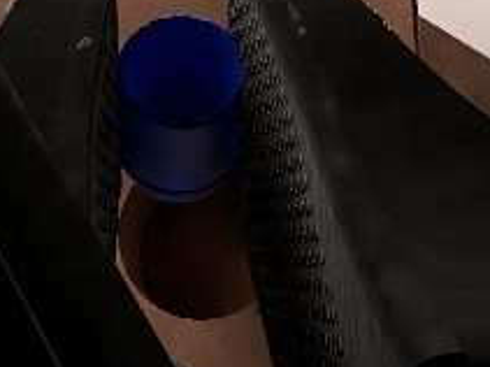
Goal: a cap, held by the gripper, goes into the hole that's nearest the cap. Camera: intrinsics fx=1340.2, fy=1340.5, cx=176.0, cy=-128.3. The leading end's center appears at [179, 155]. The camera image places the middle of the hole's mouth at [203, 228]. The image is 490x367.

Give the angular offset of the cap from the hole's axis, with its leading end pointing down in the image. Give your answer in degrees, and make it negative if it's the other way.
9
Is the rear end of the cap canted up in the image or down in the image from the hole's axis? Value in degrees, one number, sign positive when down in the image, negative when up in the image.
-9
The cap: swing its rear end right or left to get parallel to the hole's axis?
Left
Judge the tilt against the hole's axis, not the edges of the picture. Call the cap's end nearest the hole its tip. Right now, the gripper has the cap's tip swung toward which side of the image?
Left
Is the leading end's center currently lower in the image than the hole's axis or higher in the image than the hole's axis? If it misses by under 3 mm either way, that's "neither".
Higher
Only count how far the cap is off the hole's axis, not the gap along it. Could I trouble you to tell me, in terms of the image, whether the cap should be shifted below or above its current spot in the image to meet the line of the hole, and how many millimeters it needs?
Below, 5.5 mm
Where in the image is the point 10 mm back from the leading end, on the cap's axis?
[180, 104]
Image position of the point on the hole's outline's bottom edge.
[204, 319]
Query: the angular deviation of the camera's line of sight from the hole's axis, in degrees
18
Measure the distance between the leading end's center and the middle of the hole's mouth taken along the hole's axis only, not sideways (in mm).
6.6
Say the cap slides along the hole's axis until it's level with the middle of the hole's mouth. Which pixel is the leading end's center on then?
[191, 175]
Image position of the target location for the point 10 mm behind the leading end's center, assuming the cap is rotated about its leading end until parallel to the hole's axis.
[158, 121]
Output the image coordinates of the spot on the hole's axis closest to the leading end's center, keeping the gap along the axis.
[191, 210]
